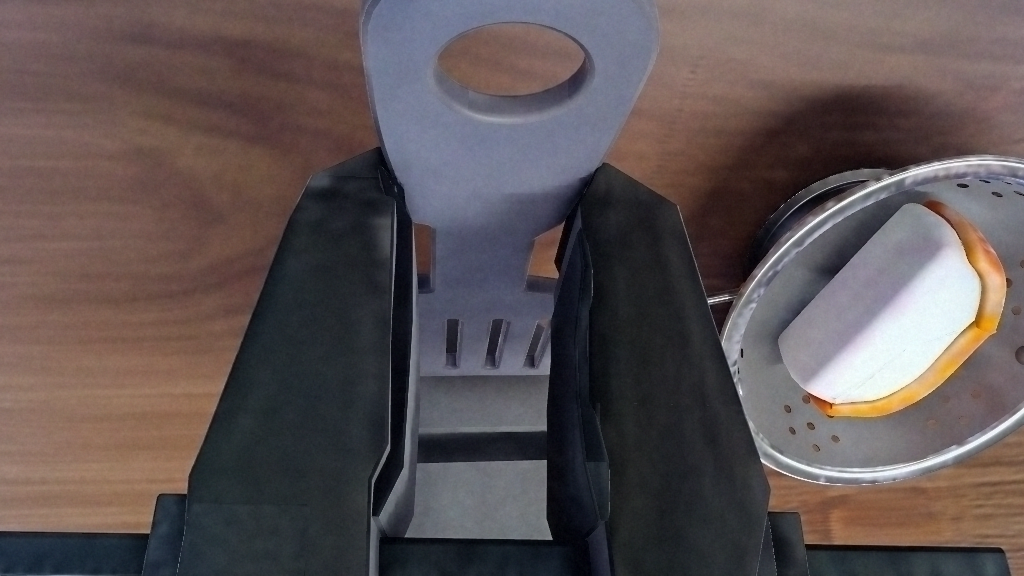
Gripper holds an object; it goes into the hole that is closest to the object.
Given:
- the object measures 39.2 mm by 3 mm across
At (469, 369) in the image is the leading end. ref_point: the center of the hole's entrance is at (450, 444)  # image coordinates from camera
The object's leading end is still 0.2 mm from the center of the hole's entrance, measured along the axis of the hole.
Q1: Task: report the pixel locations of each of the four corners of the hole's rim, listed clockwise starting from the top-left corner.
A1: (328, 430), (567, 425), (570, 459), (326, 465)
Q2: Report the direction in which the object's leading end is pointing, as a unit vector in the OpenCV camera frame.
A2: [-0.08, 0.39, 0.92]
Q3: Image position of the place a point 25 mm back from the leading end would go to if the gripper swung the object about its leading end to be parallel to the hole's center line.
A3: (476, 317)
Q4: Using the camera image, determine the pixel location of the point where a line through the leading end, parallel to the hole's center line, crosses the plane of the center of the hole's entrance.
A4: (469, 370)
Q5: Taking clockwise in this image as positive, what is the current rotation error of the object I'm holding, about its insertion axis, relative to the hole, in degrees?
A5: +2°
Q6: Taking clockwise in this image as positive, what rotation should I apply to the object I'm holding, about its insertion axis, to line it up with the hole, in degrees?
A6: -2°
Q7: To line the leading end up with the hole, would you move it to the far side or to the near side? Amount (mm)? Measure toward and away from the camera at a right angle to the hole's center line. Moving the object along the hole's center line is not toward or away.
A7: 14 mm to the near side
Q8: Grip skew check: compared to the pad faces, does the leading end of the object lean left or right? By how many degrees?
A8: 1° left
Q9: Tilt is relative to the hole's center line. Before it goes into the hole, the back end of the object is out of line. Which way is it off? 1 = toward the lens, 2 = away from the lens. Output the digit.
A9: 1
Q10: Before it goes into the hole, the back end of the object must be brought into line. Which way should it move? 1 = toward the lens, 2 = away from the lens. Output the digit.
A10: 2
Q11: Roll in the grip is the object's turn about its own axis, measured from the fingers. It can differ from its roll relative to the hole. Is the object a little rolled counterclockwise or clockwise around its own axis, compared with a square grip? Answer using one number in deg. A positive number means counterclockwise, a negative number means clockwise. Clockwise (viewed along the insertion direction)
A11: 1
